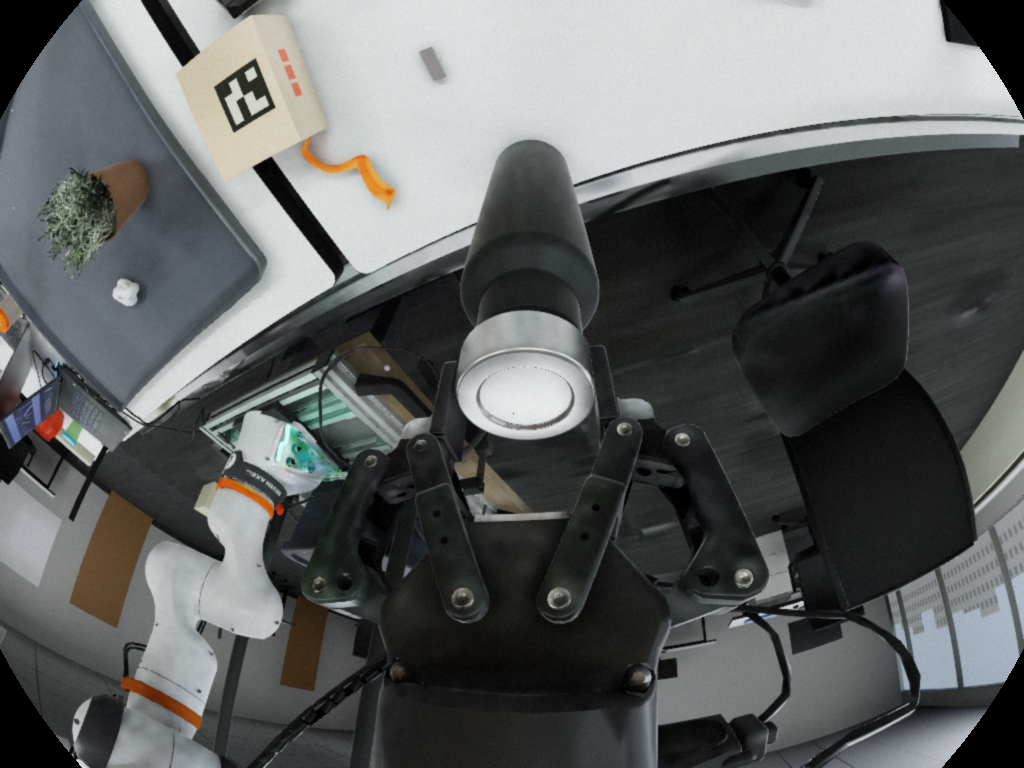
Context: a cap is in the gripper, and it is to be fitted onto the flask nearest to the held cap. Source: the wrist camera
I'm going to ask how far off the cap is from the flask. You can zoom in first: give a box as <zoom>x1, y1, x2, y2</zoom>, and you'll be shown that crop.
<zoom>450, 260, 680, 490</zoom>
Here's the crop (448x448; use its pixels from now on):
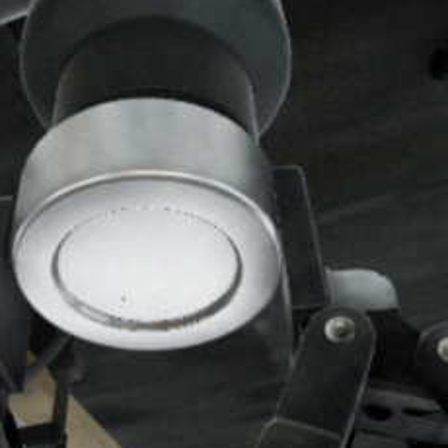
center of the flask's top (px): (153, 174)
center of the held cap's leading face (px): (148, 198)
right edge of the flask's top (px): (262, 177)
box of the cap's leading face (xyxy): [20, 96, 276, 280]
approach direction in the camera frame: [0.04, -0.73, 0.68]
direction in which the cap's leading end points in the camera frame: [0.03, -0.74, 0.67]
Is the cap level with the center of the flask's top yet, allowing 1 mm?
no
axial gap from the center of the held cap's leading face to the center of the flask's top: 5.3 mm
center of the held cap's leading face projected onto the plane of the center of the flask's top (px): (148, 182)
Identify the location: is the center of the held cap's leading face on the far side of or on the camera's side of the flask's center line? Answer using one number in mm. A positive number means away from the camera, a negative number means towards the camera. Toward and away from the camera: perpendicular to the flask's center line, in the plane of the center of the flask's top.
2.4
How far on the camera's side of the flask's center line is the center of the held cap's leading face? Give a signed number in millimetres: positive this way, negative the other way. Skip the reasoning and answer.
-2.4
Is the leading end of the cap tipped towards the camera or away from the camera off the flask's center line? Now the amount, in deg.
0.7° towards
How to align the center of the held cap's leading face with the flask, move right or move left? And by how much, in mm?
1.1 mm right
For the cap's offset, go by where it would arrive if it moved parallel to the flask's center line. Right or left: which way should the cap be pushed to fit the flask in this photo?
It should be pushed to the right.
